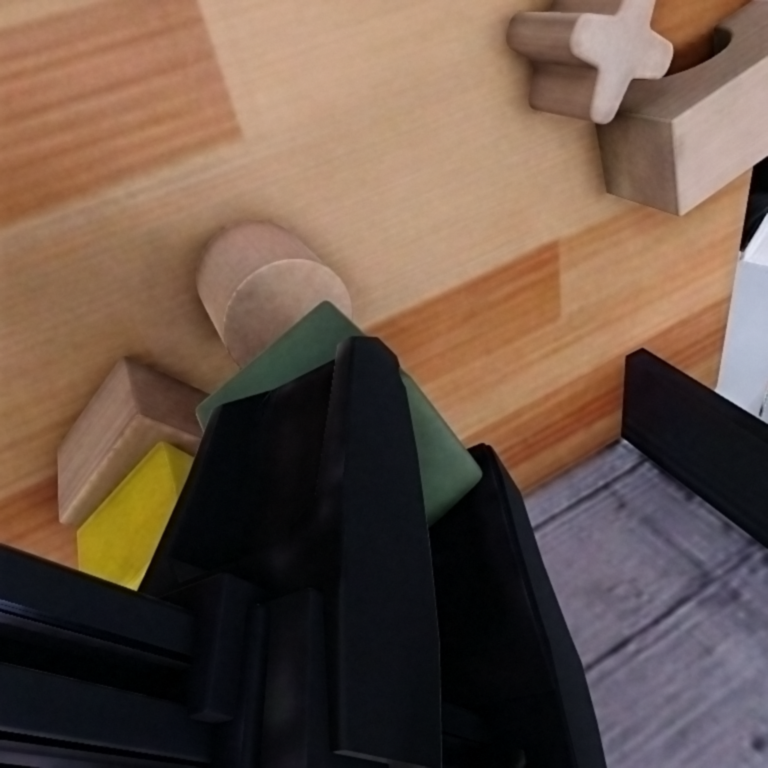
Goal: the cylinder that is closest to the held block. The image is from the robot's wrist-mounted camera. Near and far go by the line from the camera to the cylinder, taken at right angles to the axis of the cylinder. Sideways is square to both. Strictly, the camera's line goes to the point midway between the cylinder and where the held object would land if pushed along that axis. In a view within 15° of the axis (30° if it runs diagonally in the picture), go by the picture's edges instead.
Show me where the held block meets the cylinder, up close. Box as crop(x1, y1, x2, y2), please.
crop(30, 190, 490, 650)
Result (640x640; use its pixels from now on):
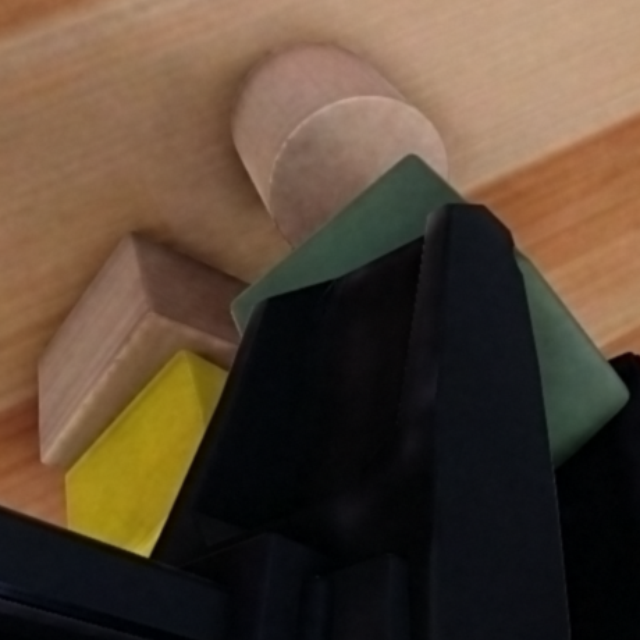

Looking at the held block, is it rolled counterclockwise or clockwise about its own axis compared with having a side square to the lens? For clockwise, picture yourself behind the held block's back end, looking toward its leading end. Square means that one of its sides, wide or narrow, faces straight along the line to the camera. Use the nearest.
counterclockwise

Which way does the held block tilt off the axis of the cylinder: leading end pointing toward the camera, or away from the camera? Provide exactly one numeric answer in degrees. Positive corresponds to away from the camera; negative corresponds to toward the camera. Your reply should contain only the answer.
1

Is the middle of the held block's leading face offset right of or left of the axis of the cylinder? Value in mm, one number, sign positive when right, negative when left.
-6

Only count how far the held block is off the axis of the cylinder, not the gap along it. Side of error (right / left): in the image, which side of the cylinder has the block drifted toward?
Left
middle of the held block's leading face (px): [385, 292]
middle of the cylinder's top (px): [363, 186]
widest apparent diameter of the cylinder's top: 189 px
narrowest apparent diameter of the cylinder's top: 164 px
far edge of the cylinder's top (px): [408, 249]
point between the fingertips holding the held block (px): [469, 336]
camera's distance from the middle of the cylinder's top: 12.9 cm
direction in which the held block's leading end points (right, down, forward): [-0.43, -0.47, 0.77]
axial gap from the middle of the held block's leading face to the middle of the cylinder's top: 27 mm
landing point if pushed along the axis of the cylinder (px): [322, 200]
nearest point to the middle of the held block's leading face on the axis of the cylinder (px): [433, 274]
